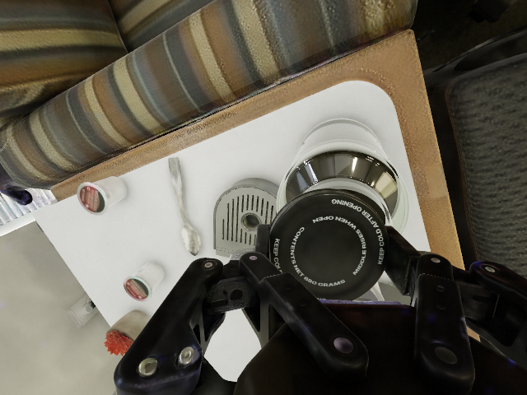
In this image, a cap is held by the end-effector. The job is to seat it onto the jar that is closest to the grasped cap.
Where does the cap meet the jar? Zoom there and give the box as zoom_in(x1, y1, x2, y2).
zoom_in(180, 100, 430, 350)
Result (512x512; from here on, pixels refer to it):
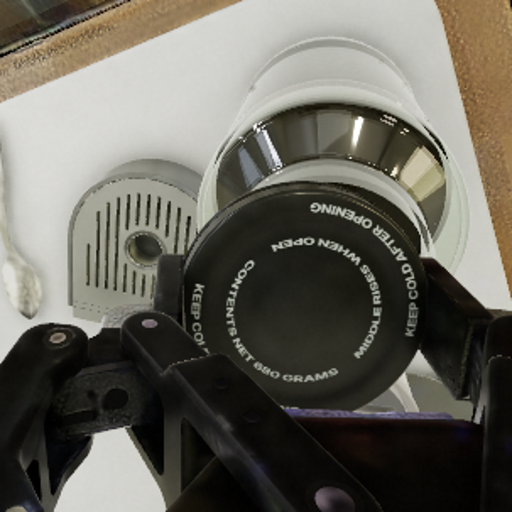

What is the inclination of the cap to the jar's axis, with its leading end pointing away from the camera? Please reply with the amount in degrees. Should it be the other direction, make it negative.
11

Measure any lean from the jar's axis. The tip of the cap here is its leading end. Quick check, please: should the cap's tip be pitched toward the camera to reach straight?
Yes

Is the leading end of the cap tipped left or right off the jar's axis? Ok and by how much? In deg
13° left

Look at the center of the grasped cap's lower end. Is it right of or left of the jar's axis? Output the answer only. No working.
left

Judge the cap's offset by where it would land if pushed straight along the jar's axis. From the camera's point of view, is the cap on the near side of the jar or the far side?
The far side.

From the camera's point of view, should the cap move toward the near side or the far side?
Toward the near side.
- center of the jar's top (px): (326, 271)
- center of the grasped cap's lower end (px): (296, 298)
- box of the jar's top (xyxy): [225, 176, 436, 354]
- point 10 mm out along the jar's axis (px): (326, 288)
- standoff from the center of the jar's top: 12 mm
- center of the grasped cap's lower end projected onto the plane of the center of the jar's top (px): (298, 276)
